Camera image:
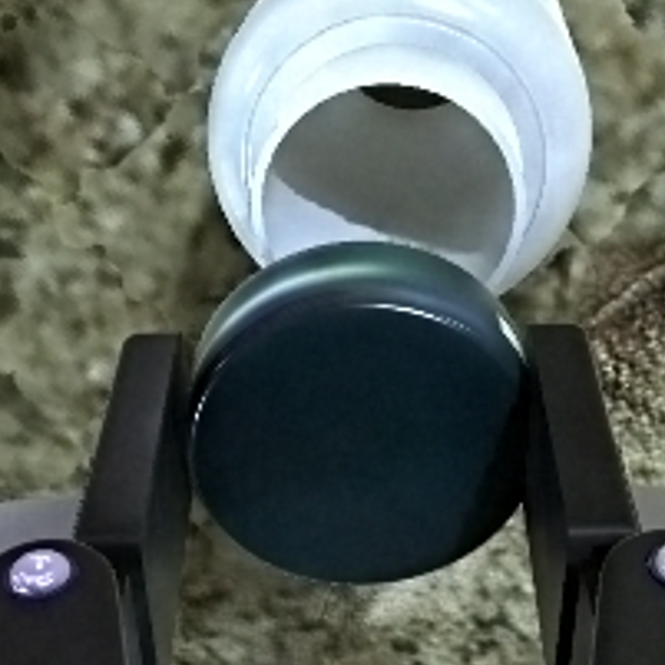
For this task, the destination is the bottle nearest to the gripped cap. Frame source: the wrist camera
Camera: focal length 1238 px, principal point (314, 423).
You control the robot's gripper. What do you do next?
Tilt the gripped cap's back end 7° to the left and 4° nearer to the camera, pivoting on its leading end. Move the gripped cap 21.0 mm nearer to the camera. Then guide it straight on.

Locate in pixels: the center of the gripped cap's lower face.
(359, 390)

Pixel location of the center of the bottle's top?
(386, 211)

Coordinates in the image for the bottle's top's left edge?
(250, 191)

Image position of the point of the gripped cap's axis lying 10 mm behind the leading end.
(362, 438)

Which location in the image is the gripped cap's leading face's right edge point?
(524, 404)

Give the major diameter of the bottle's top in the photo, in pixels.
276

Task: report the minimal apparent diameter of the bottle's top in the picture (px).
261

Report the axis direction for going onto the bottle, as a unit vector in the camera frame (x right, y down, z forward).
[0.10, -0.49, 0.86]

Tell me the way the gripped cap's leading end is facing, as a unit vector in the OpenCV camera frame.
[-0.01, -0.56, 0.83]

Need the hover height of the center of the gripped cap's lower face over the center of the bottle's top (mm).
5.1
